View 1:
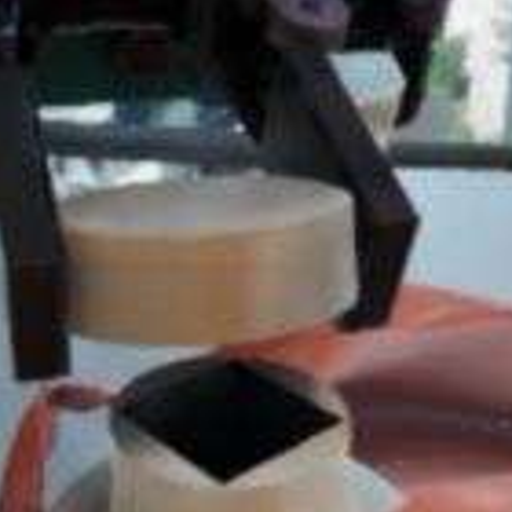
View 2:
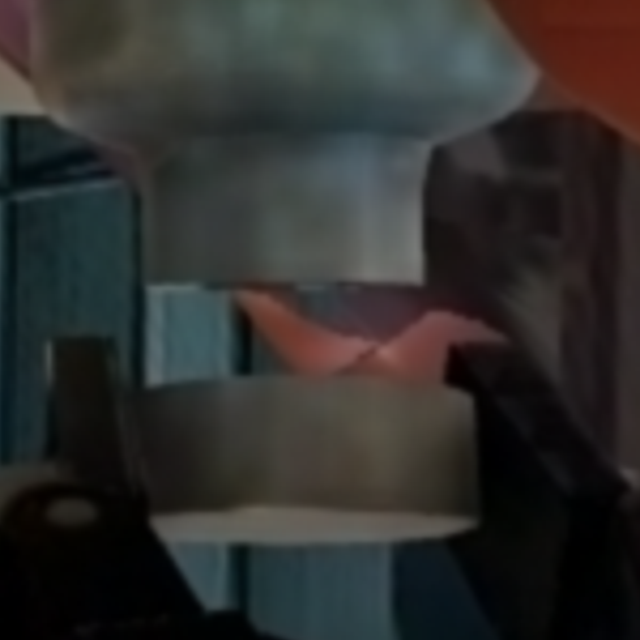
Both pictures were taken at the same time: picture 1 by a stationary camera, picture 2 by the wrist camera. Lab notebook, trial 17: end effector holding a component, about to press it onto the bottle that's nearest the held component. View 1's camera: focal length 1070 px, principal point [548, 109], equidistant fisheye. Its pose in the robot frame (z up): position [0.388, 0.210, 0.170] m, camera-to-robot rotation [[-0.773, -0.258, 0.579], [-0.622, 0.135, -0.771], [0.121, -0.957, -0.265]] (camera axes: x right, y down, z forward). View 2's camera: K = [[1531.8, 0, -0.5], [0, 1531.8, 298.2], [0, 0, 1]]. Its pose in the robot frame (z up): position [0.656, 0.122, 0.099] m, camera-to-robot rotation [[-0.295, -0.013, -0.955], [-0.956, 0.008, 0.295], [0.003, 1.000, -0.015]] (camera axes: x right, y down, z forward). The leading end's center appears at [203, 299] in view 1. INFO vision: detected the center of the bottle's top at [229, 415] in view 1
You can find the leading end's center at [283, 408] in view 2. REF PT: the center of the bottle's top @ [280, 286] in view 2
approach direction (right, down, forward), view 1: [-0.12, 0.96, 0.27]
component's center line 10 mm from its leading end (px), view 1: [197, 221]
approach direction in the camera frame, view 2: [0.00, -1.00, 0.01]
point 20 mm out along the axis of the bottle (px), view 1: [228, 273]
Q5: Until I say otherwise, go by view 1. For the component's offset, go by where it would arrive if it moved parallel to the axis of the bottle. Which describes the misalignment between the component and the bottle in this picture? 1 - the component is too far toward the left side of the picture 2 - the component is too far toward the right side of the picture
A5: 1
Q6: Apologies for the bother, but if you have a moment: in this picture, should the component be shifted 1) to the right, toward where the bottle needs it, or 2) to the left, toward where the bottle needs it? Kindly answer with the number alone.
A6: 1
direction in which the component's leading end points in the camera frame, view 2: [0.01, -0.97, 0.23]
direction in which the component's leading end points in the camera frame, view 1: [0.02, 1.00, 0.10]
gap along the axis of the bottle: 0.0133 m
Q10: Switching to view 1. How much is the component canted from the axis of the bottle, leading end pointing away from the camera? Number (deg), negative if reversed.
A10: -12
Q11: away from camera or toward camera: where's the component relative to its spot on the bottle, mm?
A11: away from camera, 6.3 mm
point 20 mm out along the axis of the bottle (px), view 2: [281, 465]
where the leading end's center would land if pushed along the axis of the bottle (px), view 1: [204, 389]
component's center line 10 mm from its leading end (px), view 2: [286, 502]
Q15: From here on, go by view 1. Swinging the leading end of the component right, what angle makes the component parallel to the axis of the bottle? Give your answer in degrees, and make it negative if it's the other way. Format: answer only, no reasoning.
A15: -5
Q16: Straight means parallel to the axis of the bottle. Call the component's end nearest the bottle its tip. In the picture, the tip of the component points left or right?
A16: right
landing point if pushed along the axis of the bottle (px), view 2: [282, 284]
